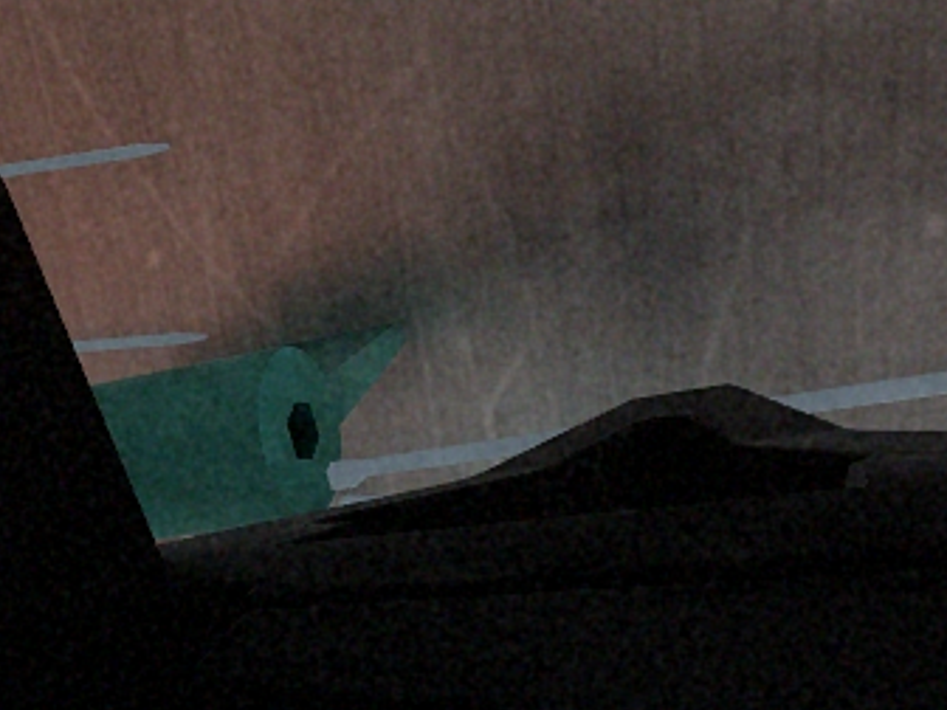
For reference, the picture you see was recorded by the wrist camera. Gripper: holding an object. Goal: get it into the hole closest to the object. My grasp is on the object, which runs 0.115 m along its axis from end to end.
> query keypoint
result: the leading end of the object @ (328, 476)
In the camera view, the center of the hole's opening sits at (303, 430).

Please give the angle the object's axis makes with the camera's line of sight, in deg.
58°

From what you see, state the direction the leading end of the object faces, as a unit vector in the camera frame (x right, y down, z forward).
[-0.90, 0.18, 0.40]

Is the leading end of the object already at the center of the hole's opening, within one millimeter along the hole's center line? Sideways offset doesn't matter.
No

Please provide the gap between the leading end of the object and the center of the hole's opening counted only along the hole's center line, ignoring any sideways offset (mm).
3.2 mm

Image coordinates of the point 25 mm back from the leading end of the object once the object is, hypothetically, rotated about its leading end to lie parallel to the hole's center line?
(487, 453)

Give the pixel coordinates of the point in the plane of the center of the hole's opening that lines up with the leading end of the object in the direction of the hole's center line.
(309, 479)

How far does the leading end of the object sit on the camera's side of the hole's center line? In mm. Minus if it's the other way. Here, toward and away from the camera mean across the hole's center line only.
0.4

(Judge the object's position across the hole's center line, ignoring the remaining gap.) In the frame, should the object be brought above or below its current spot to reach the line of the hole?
Above

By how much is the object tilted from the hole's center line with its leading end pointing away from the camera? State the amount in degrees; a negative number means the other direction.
6

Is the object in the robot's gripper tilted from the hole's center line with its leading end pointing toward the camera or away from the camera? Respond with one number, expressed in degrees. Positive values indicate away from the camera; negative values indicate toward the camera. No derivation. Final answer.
6
